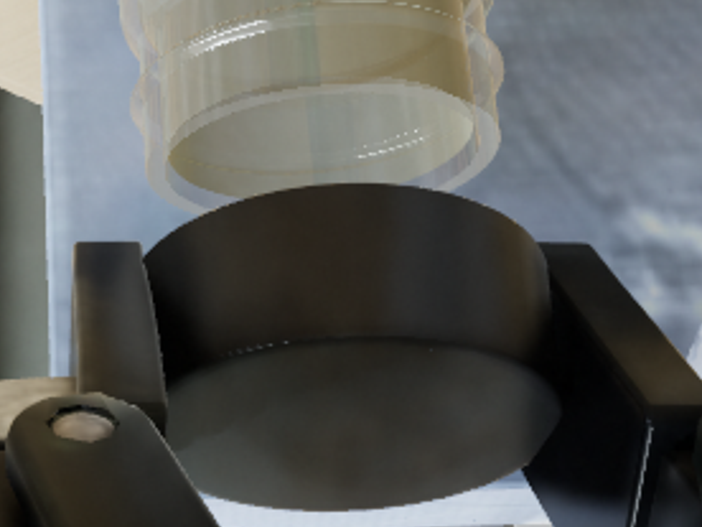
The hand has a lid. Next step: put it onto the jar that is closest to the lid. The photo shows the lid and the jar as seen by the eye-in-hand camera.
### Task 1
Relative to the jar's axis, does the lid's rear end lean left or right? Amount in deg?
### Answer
1° left
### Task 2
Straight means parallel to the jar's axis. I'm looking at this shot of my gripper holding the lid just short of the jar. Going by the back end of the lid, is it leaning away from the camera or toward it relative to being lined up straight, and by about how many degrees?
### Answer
Toward the camera, 11°
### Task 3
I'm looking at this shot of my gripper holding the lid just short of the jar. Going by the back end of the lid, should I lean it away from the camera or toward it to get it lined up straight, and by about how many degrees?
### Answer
Away from the camera, 11°
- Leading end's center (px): (333, 292)
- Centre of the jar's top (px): (319, 161)
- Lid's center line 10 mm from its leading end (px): (340, 381)
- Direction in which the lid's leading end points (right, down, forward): [0.04, -0.86, 0.51]
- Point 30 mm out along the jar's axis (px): (347, 442)
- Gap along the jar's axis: 14 mm
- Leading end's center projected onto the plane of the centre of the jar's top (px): (320, 161)
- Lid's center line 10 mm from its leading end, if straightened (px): (342, 388)
